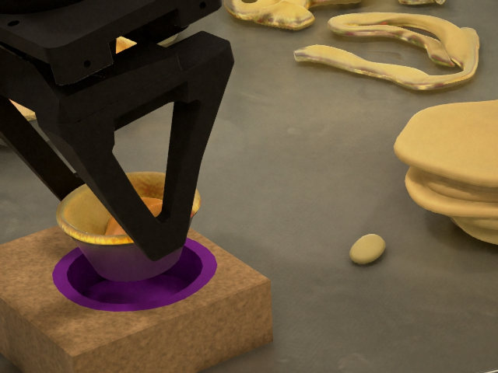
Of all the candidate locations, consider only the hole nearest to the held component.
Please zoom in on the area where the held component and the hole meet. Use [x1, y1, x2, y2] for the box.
[0, 113, 260, 373]
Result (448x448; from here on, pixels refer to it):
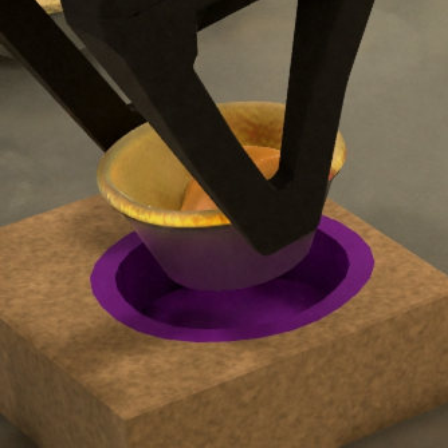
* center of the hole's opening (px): (232, 271)
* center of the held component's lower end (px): (238, 258)
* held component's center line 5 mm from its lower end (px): (234, 237)
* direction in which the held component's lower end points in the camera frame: [0.13, 0.89, 0.43]
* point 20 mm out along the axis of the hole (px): (226, 187)
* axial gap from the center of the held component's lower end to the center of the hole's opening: 3 mm
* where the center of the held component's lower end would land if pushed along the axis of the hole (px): (239, 269)
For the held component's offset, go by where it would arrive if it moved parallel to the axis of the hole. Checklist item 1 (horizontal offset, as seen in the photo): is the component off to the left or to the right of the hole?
Right
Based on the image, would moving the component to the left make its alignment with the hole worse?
No
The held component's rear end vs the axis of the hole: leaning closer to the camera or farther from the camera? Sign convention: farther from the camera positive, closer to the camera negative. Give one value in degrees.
1
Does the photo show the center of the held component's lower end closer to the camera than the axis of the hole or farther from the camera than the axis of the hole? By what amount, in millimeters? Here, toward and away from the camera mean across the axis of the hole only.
0 mm
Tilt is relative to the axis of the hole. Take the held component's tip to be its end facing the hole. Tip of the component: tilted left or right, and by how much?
Right by 5°
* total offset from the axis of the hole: 1 mm
